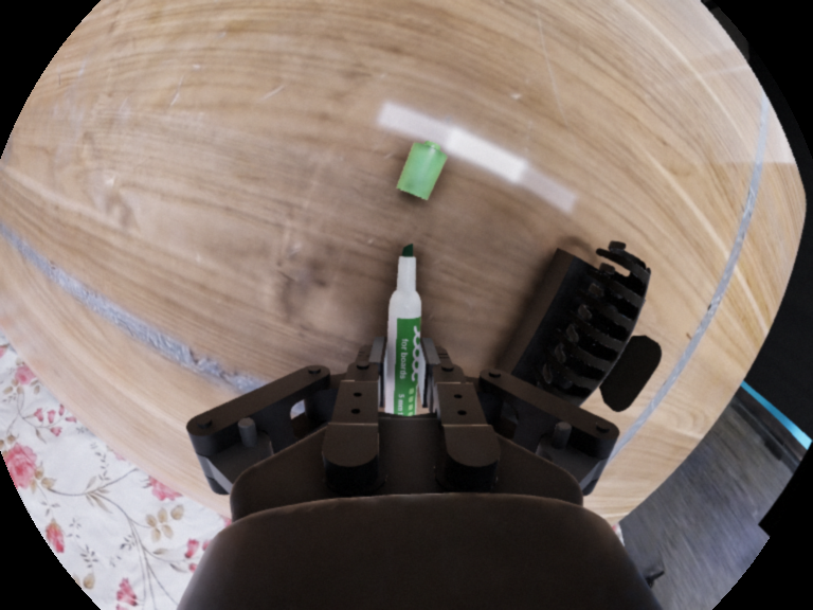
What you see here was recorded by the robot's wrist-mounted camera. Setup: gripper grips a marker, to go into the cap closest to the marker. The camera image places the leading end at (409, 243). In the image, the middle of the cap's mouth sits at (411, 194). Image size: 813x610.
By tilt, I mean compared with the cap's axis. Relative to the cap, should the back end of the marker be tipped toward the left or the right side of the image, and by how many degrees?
Toward the left side, 20 degrees
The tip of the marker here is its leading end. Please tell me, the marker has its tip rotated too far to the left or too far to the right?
Too far to the left.
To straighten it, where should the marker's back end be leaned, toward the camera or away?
It should be leaned away from the camera.
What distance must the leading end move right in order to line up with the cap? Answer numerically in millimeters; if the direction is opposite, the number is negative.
-8
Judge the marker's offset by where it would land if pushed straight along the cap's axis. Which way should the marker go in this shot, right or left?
It should go left.
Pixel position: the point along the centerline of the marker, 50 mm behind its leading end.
(405, 342)
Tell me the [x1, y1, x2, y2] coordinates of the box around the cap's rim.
[402, 190, 421, 197]
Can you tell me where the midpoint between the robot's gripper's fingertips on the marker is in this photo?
(402, 359)
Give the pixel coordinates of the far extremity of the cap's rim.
(412, 194)
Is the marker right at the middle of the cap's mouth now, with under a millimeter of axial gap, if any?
No
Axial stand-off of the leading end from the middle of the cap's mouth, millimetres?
22 mm
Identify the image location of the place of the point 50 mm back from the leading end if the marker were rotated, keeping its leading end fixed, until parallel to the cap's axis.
(374, 330)
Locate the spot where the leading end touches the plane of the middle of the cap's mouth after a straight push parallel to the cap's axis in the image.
(427, 200)
